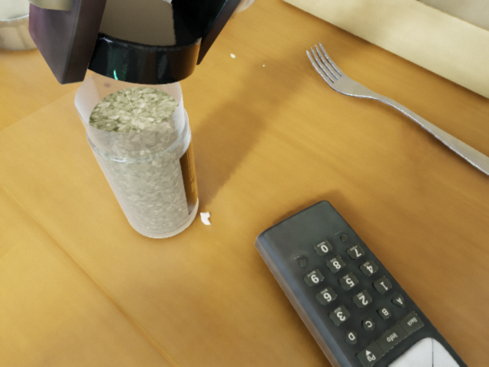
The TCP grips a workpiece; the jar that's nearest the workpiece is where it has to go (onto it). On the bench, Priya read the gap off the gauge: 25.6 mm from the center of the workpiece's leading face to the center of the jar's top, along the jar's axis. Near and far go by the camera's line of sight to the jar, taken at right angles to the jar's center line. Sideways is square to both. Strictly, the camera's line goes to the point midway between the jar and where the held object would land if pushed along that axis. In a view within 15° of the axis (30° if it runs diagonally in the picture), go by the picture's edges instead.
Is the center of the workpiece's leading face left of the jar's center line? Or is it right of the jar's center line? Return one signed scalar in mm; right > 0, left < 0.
5.5
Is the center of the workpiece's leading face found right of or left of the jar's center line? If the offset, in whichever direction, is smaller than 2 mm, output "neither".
right
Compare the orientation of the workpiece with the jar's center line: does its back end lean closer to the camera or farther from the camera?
farther
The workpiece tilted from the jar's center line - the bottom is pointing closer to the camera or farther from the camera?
closer
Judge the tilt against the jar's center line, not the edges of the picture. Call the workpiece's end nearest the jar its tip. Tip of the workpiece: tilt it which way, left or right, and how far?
17° to the right
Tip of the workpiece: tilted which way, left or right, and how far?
17° to the left
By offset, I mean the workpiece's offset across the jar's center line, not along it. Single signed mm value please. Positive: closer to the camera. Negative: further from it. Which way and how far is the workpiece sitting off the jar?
-6.0
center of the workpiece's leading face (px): (133, 50)
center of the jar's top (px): (136, 116)
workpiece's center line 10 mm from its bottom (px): (135, 22)
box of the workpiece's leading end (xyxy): [62, 21, 195, 85]
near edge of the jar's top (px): (144, 150)
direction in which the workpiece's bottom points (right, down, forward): [-0.29, 0.68, 0.67]
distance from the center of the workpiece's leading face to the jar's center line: 8.2 mm
